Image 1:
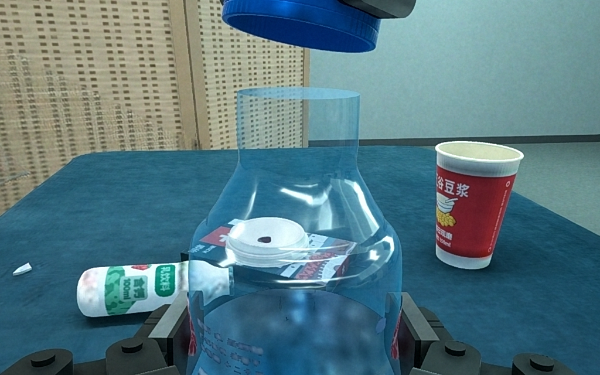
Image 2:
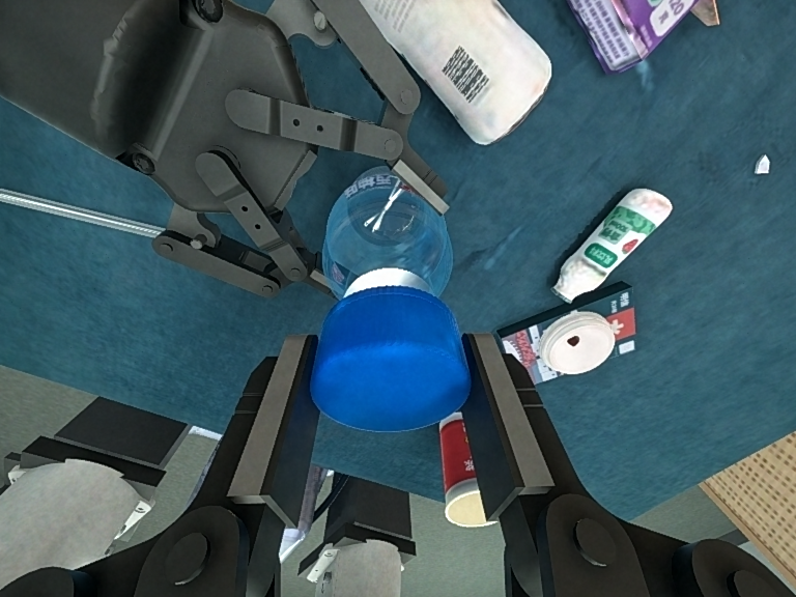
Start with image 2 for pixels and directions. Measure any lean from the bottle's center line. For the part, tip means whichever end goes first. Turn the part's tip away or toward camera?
away
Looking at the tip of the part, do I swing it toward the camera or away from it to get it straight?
Away
